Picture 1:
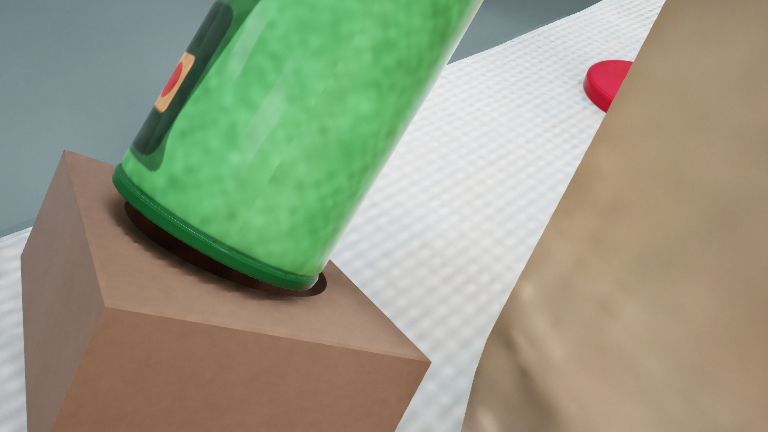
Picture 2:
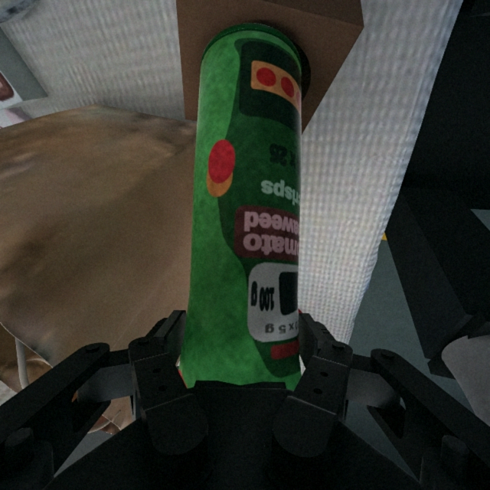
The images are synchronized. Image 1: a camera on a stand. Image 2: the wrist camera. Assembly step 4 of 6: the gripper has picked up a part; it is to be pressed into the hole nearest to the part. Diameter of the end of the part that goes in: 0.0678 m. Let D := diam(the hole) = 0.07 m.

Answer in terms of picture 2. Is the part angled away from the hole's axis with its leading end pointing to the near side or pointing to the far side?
near side

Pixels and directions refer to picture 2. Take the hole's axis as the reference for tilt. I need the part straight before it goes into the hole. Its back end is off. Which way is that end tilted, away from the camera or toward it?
Away from the camera.

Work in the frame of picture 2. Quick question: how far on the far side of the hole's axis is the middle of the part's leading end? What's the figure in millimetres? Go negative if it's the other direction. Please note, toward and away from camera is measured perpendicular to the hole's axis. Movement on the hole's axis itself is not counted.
-13

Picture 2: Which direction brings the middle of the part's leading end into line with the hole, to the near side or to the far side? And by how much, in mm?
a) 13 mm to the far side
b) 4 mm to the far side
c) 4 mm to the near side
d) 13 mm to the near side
a

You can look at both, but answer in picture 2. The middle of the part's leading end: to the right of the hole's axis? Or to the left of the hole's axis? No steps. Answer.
left

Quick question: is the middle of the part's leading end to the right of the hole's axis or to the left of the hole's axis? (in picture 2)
left

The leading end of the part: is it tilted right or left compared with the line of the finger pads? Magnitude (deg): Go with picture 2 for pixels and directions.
right, 1°
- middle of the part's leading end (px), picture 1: (217, 230)
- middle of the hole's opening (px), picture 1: (231, 241)
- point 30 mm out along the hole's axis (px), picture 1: (269, 159)
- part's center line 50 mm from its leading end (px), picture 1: (304, 88)
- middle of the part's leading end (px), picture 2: (250, 73)
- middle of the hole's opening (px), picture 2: (262, 84)
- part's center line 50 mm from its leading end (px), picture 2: (248, 141)
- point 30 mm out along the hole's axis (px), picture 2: (261, 117)
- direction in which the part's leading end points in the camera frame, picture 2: [0.04, -0.99, 0.14]
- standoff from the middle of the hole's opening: 6 mm
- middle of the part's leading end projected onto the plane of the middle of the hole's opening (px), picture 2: (251, 67)
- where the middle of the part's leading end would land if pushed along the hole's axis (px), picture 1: (210, 247)

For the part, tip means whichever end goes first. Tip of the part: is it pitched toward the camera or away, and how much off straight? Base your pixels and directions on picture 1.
Toward, 5°

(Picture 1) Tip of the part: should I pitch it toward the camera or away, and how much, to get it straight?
Away, 5°
